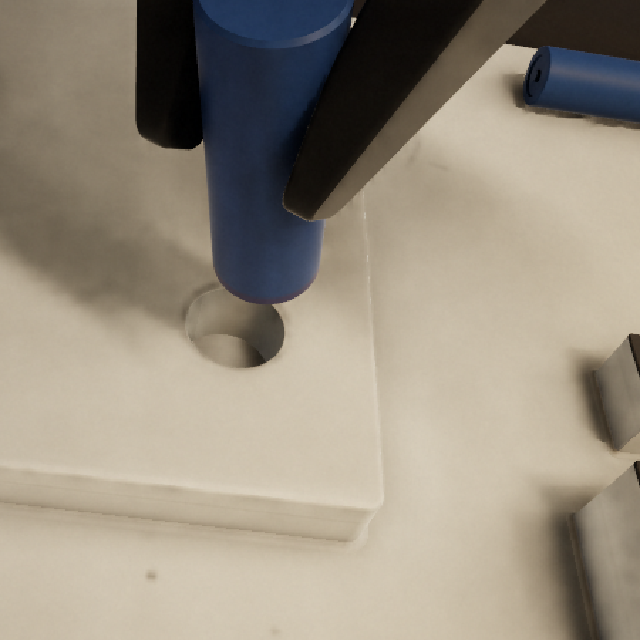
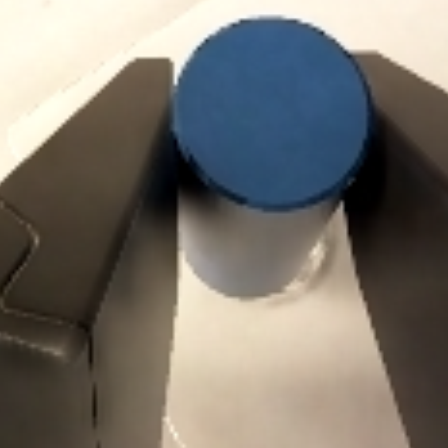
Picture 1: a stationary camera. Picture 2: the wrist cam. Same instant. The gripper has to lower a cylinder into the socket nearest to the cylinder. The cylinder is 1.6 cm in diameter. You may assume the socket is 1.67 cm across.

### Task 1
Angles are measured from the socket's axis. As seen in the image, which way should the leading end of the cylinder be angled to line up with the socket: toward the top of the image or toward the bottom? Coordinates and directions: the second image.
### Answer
top
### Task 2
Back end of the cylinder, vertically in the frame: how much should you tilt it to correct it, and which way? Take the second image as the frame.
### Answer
13.0°, down
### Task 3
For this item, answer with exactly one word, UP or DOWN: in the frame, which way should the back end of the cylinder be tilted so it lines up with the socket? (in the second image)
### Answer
DOWN
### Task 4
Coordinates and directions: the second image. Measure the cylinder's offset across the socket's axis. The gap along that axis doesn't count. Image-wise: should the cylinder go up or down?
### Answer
Down
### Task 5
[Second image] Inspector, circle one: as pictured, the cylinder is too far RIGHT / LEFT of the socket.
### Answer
Left
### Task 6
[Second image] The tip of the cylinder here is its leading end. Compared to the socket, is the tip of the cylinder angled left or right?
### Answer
Left.
